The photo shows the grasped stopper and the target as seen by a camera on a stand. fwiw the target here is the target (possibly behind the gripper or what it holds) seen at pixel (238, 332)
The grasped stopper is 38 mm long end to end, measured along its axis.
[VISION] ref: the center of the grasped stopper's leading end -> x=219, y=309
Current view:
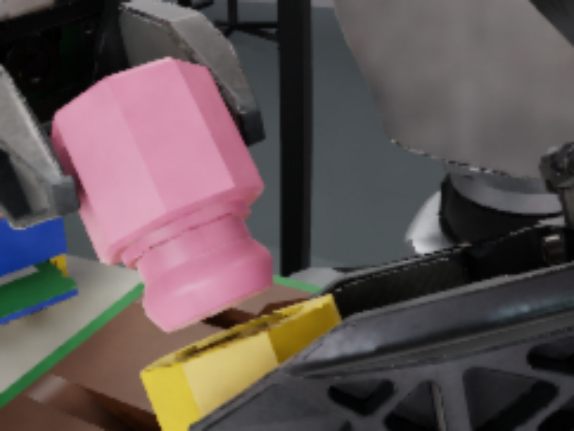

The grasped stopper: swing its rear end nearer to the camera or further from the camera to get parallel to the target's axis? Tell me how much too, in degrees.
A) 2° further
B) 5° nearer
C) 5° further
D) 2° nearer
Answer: B
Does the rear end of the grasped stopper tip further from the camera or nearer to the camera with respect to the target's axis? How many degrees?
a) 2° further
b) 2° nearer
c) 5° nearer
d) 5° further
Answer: d
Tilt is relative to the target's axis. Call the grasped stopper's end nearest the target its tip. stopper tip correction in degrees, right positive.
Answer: -3
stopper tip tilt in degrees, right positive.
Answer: 3
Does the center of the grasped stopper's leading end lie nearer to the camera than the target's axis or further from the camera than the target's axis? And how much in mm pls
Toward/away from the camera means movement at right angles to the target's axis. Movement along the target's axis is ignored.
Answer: Unclear from this view: somewhere between 24.0 mm nearer and 0.0 mm. A closer look or another angle would help.
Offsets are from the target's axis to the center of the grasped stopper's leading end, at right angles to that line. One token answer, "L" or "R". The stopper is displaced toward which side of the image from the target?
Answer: L
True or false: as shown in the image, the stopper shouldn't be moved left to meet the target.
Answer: True
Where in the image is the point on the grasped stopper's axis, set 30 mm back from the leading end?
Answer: x=144, y=142
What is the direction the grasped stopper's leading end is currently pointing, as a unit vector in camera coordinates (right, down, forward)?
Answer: [0.39, 0.91, -0.12]
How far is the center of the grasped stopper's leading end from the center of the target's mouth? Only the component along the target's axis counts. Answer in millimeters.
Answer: 5.5 mm
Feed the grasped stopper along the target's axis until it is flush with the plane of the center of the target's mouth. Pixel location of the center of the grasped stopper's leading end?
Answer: x=232, y=341
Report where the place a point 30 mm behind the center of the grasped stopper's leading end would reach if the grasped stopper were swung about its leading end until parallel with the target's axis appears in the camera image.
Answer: x=150, y=135
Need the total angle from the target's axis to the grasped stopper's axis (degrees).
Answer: 5°
